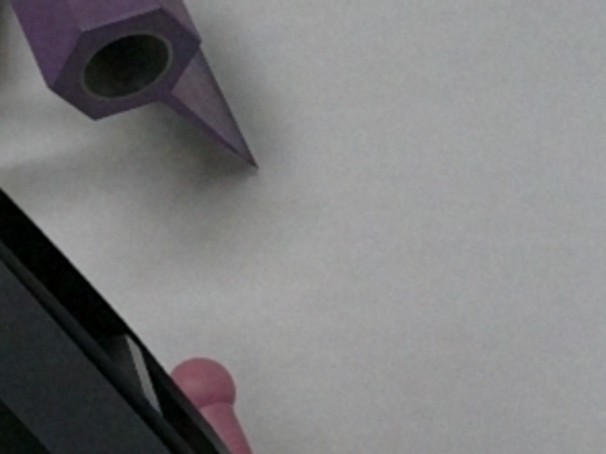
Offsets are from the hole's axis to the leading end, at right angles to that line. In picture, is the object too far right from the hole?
No
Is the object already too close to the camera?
No
